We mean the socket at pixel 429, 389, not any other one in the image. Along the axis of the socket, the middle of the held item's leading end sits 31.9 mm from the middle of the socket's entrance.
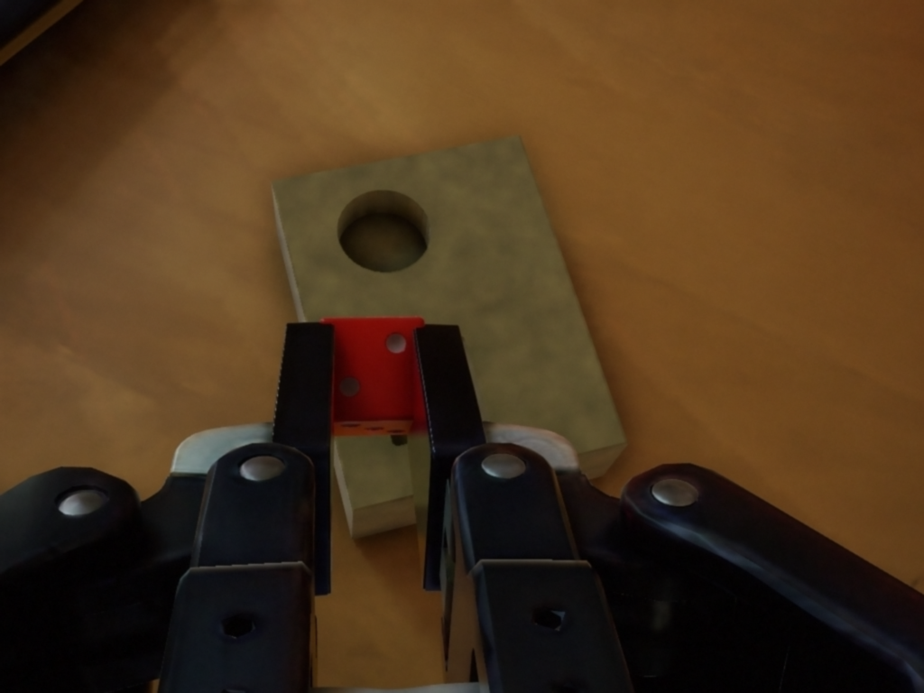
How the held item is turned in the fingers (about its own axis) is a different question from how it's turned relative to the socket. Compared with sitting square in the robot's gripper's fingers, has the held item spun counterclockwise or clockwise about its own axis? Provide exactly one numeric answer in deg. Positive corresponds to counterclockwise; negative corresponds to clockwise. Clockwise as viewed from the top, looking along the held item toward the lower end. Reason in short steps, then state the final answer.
Across its lower end, its midline runs from (322, 388) to (420, 386)
Square in the fingers, that would run from (322, 387) to (420, 387)
So it's rolled about 1° counterclockwise
=> 1

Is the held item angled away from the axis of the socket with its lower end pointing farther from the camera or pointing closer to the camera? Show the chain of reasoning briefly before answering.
Lower end at (372, 387)
10 mm back along its center line: (372, 375)
If it were straight, that would be at (373, 364)
The difference has a component of 10.4 px closer to the camera
At about 6.2 px/mm, that's 10.4 / 6.2 = 1.7 mm
Its top leans asin(1.7 / 10) = 10° that way, so its lower end points farther from the camera
=> Farther

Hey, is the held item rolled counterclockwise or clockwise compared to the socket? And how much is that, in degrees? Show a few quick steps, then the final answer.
Across its lower end, its midline runs from (322, 388) to (420, 386)
Matched to the socket, that would run from (324, 399) to (419, 376)
So it's rolled about 13° clockwise
=> Clockwise, 13°

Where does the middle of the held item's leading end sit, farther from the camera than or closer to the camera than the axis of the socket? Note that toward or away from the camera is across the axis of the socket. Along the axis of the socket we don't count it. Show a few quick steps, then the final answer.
Lower end at (372, 387), socket at (429, 389)
Gap along the axis ≈ 31.9 mm
Pushed straight in, it lands at (368, 447)
Its miss has a component of 66.3 px closer to the camera
Scale that way ≈ 5.01 px/mm
Offset = 66.3 / 5.01 = 13.2 mm
=> Closer

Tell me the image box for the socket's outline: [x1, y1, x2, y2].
[368, 334, 490, 447]

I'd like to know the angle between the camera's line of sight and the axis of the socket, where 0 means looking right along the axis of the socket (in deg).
21°
